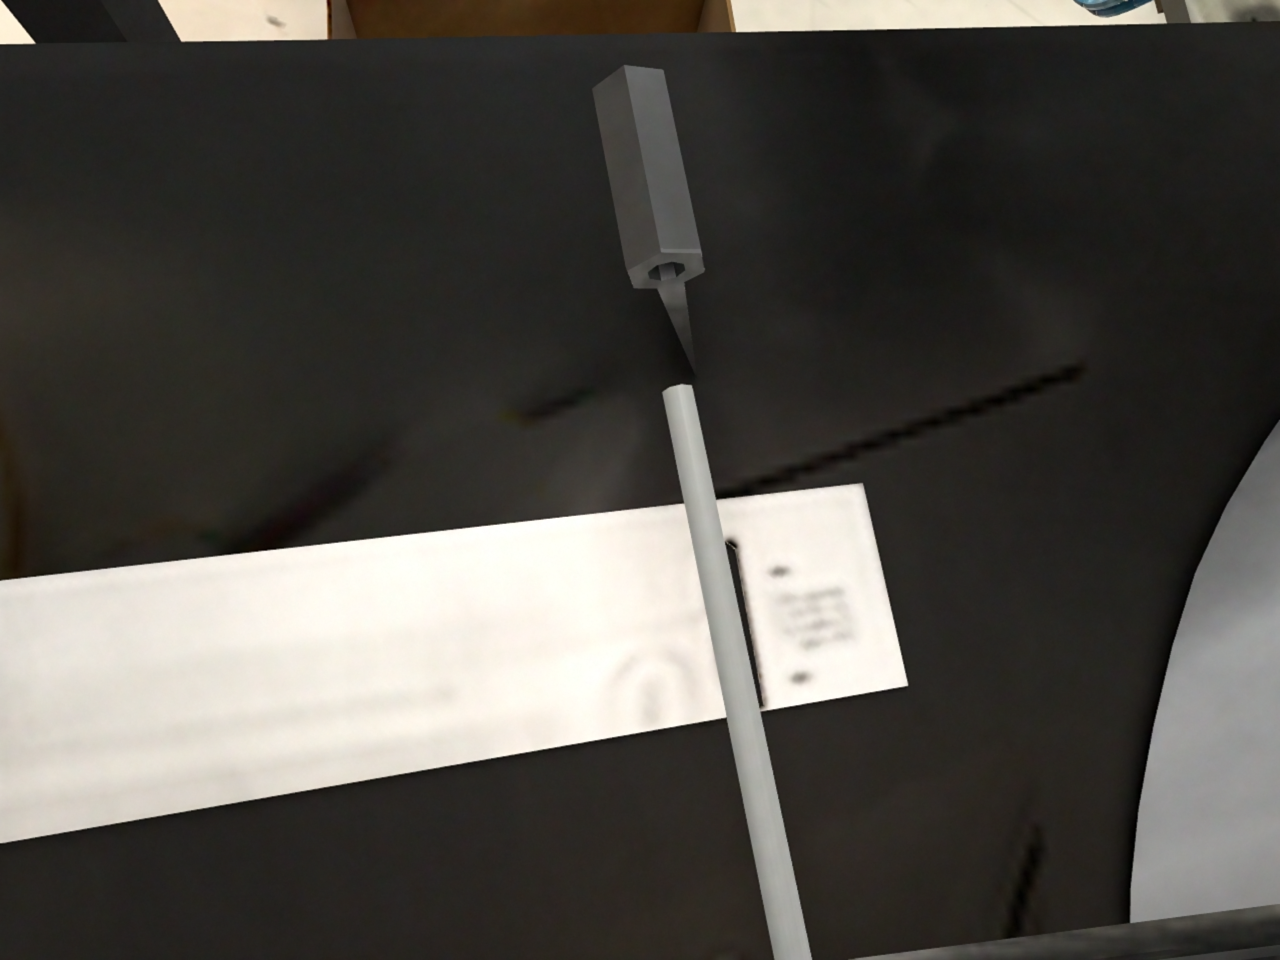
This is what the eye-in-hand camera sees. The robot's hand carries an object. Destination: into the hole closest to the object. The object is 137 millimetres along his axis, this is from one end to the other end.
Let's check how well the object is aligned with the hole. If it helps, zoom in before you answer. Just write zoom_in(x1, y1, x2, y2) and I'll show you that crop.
zoom_in(440, 40, 980, 580)
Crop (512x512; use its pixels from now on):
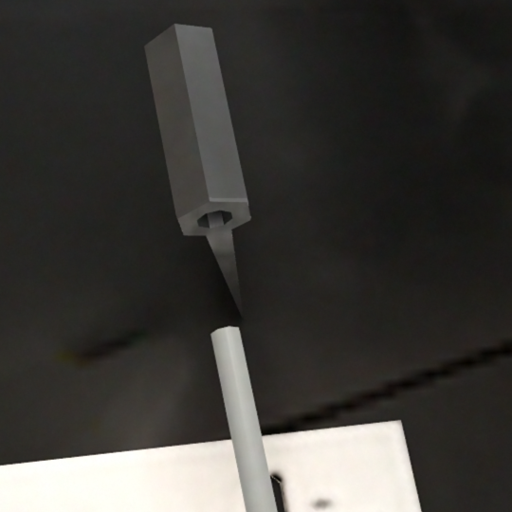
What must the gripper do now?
Tilt the object's rear end 4° further from the camera, pivoting on its leading end. Shift the object 1.9 mm to the right and 9.5 mm further from the camera. Then guide it straight in.
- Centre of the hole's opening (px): (214, 219)
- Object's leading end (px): (225, 332)
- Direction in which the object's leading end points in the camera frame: [-0.17, -0.95, 0.27]
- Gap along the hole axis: 22.8 mm
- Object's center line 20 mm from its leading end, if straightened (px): (250, 461)
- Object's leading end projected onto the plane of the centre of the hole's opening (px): (198, 195)
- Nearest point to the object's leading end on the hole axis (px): (240, 347)
